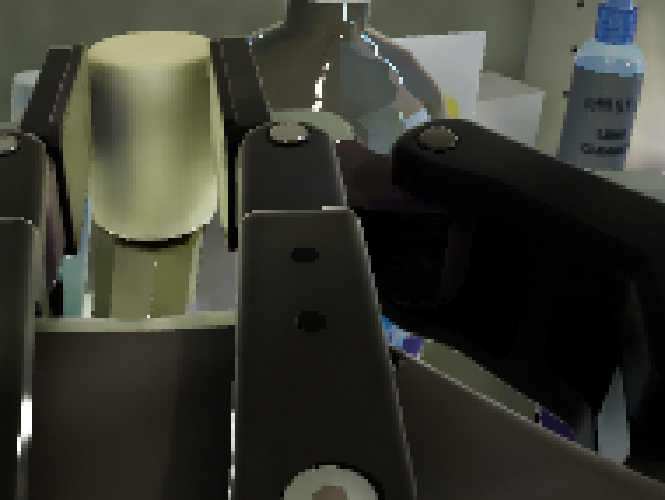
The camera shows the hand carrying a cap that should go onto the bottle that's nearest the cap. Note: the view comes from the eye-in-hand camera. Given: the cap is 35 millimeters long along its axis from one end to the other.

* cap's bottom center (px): (154, 211)
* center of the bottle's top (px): (151, 228)
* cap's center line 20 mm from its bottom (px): (150, 120)
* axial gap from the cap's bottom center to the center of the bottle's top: 2.8 mm
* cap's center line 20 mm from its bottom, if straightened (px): (163, 119)
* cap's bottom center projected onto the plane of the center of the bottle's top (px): (153, 223)
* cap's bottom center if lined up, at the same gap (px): (152, 216)

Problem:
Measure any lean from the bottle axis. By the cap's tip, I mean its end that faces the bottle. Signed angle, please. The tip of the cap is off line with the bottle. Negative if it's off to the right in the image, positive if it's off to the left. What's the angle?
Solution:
-7°
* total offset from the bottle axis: 2.0 mm
